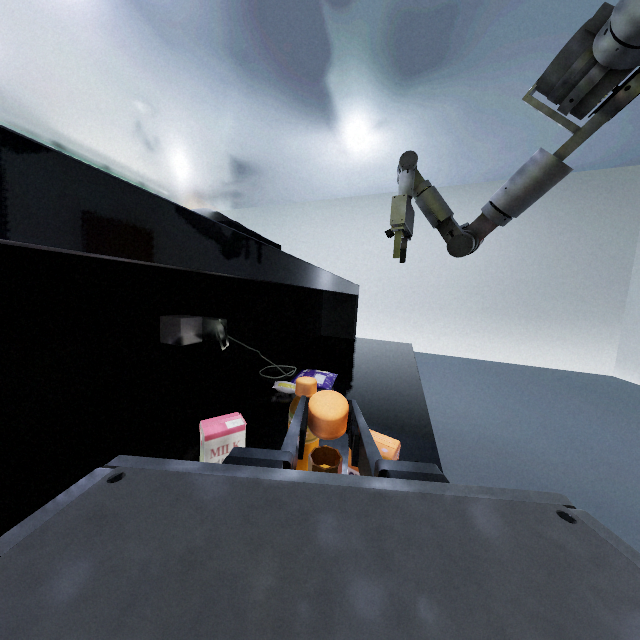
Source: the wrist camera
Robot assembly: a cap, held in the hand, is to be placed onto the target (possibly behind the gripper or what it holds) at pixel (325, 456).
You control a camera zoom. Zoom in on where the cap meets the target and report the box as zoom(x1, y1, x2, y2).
zoom(280, 380, 400, 500)
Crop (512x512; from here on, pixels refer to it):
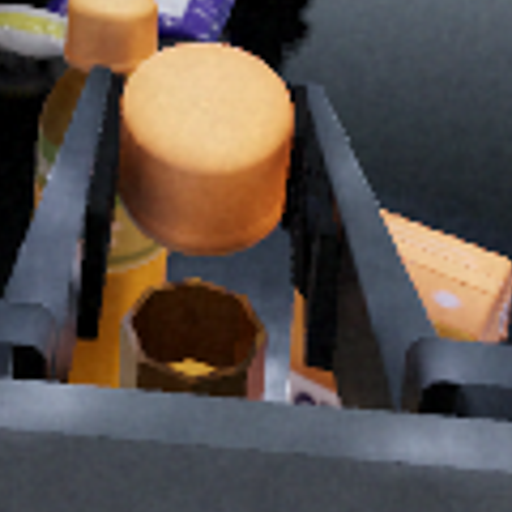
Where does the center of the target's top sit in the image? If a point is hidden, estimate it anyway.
[193, 324]
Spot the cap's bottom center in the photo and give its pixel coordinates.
[201, 179]
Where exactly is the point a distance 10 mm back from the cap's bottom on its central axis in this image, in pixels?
[204, 138]
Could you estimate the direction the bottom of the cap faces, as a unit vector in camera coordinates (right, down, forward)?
[-0.04, 0.91, 0.41]
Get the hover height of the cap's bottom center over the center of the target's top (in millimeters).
23
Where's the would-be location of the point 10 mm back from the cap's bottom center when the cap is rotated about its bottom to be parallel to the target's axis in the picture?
[205, 126]
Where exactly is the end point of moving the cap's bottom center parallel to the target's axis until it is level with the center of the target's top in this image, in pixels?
[194, 298]
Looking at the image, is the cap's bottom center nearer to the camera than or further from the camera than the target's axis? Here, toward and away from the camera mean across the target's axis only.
further
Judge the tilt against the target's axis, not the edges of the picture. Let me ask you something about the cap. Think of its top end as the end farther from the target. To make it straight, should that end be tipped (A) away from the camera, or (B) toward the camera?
A
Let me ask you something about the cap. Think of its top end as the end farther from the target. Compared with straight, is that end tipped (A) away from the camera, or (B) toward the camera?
B
